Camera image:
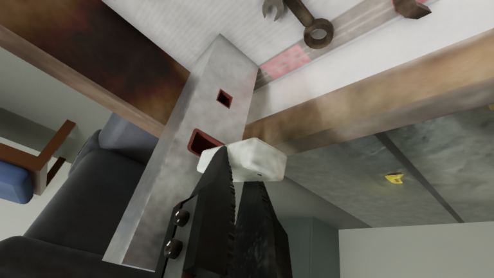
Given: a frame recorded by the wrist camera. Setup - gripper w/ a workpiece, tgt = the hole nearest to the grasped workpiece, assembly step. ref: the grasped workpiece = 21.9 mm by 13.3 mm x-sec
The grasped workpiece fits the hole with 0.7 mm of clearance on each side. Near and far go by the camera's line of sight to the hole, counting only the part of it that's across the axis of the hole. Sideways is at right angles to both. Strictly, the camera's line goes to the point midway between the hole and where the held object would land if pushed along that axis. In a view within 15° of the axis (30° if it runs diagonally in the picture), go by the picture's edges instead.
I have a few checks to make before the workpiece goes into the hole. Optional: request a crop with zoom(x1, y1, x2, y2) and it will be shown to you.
zoom(140, 90, 300, 250)
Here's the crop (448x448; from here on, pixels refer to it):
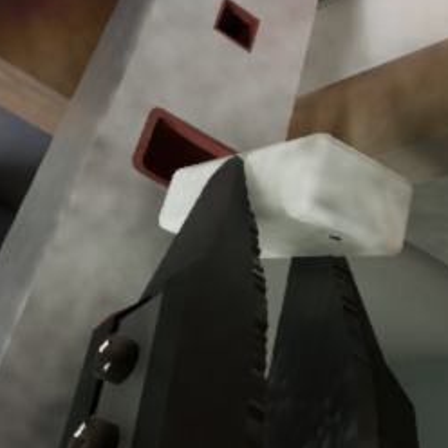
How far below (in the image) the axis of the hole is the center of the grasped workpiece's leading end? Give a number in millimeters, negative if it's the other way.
11.7
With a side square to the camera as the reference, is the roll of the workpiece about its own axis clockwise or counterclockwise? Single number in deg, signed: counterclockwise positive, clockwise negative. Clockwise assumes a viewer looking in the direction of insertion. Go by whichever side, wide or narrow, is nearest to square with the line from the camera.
-27
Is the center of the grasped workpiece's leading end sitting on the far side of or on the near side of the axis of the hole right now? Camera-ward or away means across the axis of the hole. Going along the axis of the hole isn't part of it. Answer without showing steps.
near side
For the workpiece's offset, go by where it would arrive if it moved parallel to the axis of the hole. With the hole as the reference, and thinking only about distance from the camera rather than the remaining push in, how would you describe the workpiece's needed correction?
Further from the camera
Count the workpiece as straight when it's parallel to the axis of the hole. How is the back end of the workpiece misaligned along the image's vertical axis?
Tilted down
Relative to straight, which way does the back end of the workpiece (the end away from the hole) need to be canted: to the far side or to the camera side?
Far side
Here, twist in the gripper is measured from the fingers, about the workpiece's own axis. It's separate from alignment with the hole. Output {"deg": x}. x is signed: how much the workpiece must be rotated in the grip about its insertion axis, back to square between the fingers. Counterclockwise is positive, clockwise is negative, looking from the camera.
{"deg": -10}
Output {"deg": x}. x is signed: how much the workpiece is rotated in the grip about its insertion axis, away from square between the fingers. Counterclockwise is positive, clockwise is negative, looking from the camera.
{"deg": 10}
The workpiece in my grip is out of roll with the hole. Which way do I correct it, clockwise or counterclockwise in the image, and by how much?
Clockwise, by 4°.
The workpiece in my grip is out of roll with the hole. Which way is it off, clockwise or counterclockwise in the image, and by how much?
Counterclockwise, by 4°.
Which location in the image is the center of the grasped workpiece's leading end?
[207, 214]
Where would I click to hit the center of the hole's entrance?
[193, 162]
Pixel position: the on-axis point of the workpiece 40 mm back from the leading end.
[332, 198]
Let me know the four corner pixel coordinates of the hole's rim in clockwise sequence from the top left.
[159, 112], [240, 159], [225, 211], [139, 166]
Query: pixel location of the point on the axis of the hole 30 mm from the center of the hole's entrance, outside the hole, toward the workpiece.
[270, 117]
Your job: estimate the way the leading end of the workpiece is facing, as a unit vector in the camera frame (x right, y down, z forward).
[-0.62, 0.16, 0.77]
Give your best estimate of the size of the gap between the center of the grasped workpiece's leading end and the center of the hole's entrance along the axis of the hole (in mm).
9.7 mm
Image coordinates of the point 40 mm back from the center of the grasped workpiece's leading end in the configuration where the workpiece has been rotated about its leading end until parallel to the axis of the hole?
[335, 156]
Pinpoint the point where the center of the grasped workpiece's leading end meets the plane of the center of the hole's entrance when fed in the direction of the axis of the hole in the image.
[184, 225]
